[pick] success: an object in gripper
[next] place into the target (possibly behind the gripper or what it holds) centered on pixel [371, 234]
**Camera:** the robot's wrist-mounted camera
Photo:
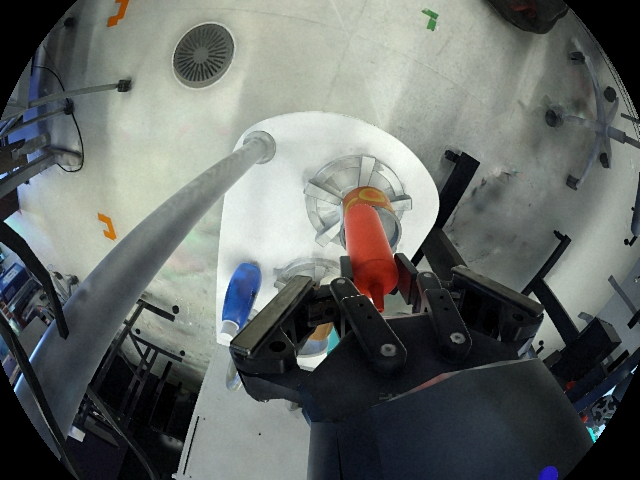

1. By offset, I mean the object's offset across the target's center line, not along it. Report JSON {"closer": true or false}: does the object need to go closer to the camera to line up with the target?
{"closer": false}
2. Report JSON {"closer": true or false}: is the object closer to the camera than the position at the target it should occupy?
{"closer": true}
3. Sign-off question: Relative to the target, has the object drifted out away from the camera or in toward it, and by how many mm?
In toward the camera, 22.7 mm
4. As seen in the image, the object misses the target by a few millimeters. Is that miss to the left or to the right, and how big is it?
To the left, 5.9 mm
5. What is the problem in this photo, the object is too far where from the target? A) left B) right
A
